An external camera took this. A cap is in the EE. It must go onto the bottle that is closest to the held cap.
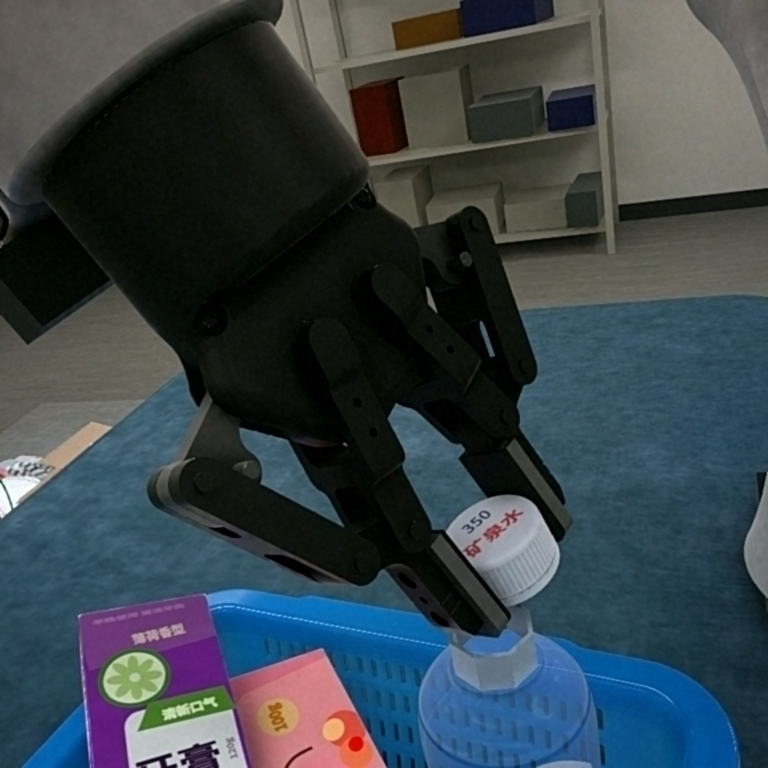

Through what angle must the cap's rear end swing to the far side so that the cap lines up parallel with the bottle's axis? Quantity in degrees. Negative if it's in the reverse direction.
1
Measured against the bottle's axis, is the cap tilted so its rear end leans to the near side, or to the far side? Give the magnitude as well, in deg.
Near side, 1°
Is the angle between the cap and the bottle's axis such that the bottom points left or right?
Right
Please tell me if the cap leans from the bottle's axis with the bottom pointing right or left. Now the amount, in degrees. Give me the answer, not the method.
Right, 16°
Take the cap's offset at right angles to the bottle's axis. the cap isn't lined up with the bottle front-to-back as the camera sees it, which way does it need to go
forward, toward the camera
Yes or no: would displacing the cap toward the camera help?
Yes
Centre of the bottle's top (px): (489,625)
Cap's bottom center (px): (509,567)
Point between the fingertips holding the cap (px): (507,564)
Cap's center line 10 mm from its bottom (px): (497,545)
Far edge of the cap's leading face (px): (503,535)
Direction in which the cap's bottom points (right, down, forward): [0.46, 0.80, 0.40]
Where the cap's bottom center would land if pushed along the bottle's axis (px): (514,596)
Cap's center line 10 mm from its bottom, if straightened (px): (505,542)
